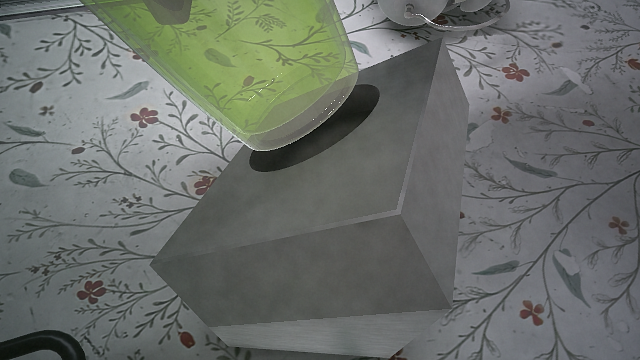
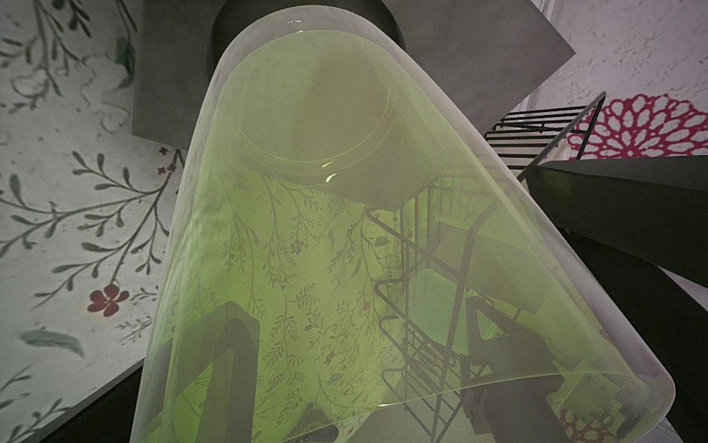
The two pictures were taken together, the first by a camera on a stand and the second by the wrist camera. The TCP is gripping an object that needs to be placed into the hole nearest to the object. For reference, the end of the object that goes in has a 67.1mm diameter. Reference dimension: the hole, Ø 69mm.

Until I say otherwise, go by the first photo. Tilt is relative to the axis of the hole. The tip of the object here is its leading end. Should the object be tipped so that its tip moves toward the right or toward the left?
Its tip should move toward the left.

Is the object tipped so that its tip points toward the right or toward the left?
Its tip points toward the right.

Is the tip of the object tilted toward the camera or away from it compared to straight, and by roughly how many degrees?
Away from the camera, 5.8°

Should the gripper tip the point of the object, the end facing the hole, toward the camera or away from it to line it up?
Toward the camera

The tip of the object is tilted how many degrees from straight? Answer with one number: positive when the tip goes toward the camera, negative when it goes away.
-5.8°
